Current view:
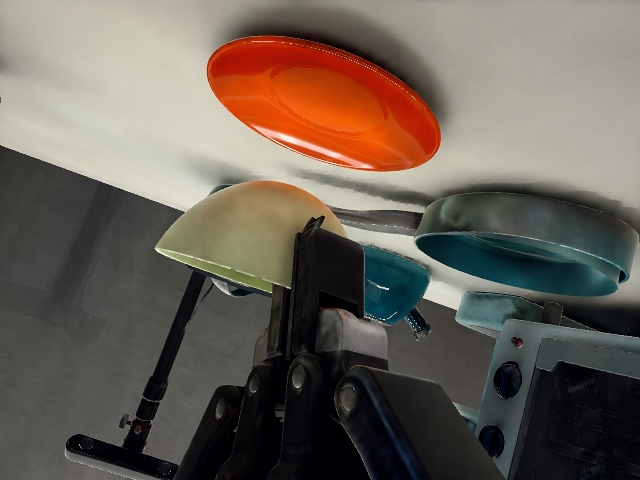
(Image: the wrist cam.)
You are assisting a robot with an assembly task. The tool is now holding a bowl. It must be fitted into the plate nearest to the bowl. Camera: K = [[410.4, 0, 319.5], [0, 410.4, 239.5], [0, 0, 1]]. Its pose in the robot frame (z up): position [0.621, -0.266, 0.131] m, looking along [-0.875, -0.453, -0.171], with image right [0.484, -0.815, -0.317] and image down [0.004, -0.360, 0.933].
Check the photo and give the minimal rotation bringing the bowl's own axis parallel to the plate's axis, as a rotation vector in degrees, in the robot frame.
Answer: [0, -2, 0]

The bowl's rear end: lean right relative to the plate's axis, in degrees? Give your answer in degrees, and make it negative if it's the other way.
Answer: 0.8

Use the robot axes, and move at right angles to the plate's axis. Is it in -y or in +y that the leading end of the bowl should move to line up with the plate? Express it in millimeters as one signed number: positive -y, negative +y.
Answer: 2.7

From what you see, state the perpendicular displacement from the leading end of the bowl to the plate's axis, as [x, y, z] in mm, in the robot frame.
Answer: [0.9, -2.7, 0.0]

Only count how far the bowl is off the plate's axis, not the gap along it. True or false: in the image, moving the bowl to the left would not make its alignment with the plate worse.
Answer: False

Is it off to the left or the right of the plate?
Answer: left
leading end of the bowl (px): (292, 191)
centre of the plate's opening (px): (325, 121)
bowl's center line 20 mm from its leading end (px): (276, 236)
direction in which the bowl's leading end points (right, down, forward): [0.30, -0.93, 0.19]
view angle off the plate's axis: 64.7°
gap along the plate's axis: 34.0 mm
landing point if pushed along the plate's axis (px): (318, 118)
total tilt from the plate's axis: 1.5°
